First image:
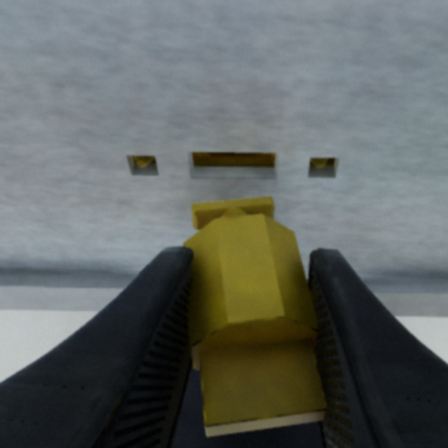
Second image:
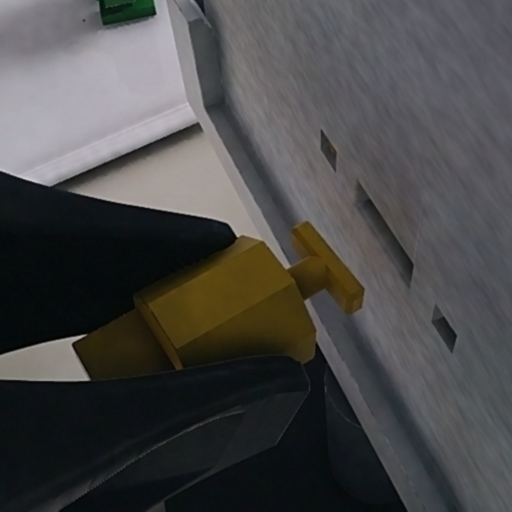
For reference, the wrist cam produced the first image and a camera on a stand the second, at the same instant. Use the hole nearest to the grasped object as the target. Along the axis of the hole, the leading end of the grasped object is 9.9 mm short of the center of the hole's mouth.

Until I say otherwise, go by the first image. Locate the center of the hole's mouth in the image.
[232, 166]

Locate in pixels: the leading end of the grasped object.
[232, 206]

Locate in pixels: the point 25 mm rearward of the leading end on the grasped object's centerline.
[245, 292]

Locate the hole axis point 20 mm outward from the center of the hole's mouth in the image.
[229, 229]

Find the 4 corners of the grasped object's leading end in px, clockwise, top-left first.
[190, 200], [272, 193], [271, 211], [192, 219]

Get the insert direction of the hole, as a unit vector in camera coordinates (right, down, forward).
[0.02, -0.78, 0.63]

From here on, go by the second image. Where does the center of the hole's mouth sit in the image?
[381, 232]

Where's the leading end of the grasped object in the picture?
[336, 261]

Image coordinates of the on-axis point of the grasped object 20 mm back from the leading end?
[251, 310]

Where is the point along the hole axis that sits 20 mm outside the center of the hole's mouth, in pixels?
[289, 269]

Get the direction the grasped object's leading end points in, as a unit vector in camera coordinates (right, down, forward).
[0.86, -0.43, 0.30]

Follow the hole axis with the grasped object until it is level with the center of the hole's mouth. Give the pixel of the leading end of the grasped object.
[380, 243]

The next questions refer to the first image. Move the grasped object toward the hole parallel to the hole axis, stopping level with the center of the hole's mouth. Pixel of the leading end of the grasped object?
[233, 177]

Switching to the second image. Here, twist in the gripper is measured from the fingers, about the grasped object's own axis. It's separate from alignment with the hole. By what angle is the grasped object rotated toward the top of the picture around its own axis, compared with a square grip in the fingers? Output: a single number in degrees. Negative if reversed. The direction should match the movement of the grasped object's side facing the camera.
-1

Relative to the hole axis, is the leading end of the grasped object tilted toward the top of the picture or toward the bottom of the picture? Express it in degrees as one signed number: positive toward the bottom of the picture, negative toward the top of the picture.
-7

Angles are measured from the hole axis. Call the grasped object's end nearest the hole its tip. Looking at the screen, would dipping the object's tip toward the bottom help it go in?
Yes

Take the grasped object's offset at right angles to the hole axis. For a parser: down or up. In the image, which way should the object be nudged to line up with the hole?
up

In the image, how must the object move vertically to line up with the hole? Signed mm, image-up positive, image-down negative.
+2.0 mm

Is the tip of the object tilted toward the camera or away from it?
away

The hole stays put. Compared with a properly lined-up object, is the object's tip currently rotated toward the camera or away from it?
The tip is rotated 6° away from the camera.

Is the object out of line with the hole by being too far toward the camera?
No

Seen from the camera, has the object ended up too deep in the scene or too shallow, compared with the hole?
Too deep
